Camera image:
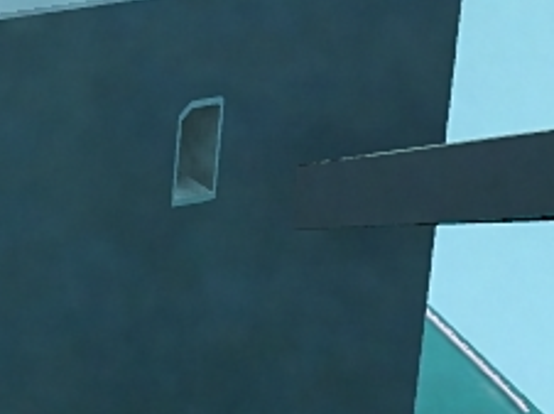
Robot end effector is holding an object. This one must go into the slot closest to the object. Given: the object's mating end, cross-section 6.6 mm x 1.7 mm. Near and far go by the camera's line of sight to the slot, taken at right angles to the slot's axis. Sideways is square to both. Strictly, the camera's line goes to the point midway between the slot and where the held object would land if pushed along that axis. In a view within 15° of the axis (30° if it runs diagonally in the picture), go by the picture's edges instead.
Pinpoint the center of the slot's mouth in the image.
(197, 151)
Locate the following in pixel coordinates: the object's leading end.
(296, 197)
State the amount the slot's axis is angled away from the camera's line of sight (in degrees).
41 degrees
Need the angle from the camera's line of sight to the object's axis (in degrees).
35 degrees
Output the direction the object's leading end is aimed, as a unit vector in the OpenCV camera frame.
[-0.54, 0.01, 0.84]
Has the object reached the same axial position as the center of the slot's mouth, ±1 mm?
no
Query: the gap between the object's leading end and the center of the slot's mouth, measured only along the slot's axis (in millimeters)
16.6 mm
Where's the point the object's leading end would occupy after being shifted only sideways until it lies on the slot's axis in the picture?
(296, 212)
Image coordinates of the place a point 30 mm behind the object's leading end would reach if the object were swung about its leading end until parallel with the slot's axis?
(492, 318)
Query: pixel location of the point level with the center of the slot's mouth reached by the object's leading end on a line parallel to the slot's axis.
(197, 136)
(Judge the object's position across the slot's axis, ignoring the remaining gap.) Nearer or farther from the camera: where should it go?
farther
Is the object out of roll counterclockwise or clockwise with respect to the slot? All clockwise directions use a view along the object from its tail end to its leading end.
clockwise
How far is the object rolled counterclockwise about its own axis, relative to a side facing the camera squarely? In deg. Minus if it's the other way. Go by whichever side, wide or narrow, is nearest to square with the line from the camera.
-8
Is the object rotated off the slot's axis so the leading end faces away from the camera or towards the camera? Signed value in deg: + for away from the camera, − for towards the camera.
12
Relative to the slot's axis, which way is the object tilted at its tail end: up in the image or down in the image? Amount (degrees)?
up, 19 degrees
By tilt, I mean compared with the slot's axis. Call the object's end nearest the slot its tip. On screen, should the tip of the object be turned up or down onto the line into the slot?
up
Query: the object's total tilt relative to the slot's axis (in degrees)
22 degrees
